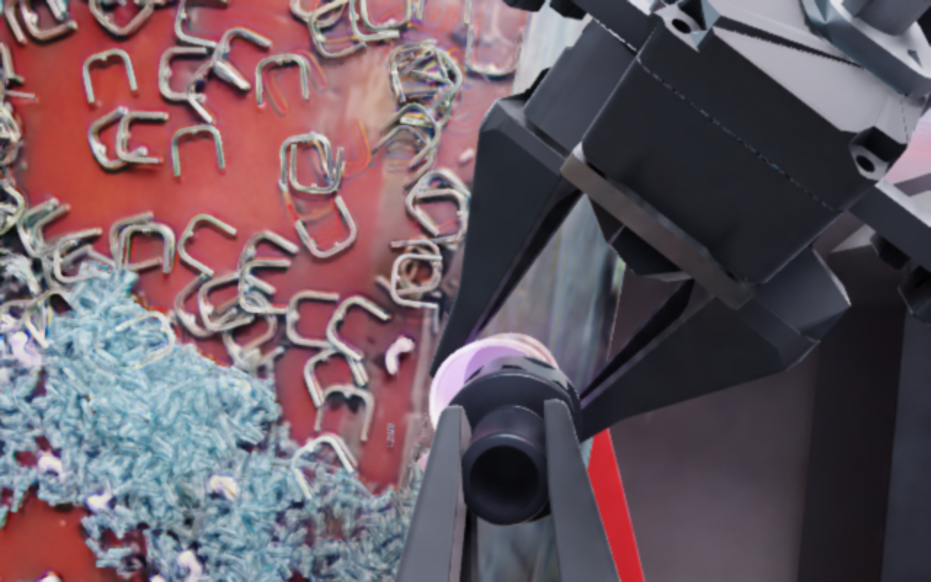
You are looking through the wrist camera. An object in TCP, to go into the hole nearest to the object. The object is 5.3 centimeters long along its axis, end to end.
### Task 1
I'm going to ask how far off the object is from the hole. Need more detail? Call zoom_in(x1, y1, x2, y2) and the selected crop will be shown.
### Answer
zoom_in(370, 292, 660, 582)
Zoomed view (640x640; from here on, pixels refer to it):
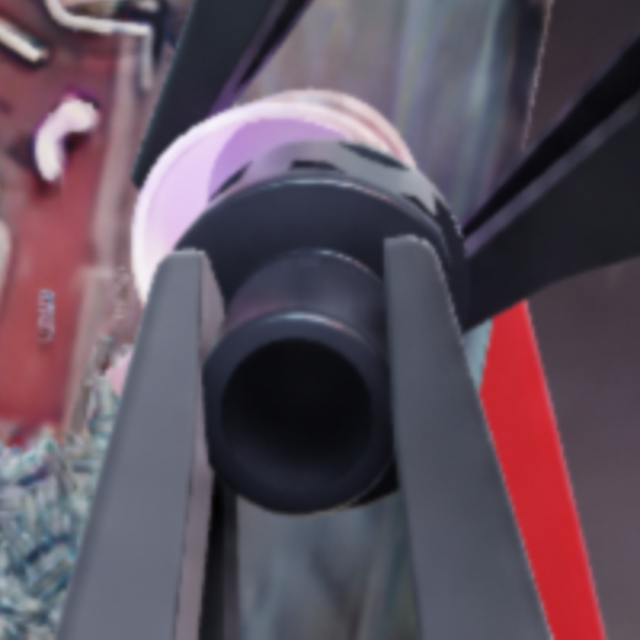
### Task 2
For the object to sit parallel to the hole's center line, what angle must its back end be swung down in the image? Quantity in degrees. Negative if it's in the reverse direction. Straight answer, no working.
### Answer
-3
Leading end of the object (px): (327, 275)
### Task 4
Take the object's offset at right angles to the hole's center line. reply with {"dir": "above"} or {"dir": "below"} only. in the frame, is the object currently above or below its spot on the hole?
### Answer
{"dir": "below"}
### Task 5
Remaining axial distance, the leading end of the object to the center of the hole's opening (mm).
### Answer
Can't tell exactly when looking along the axis: probably 2 to 22 mm. A side view would settle it.
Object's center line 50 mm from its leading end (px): (298, 404)
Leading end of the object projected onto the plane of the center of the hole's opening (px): (332, 262)
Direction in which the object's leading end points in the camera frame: [0.11, -0.02, 0.99]
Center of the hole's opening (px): (276, 251)
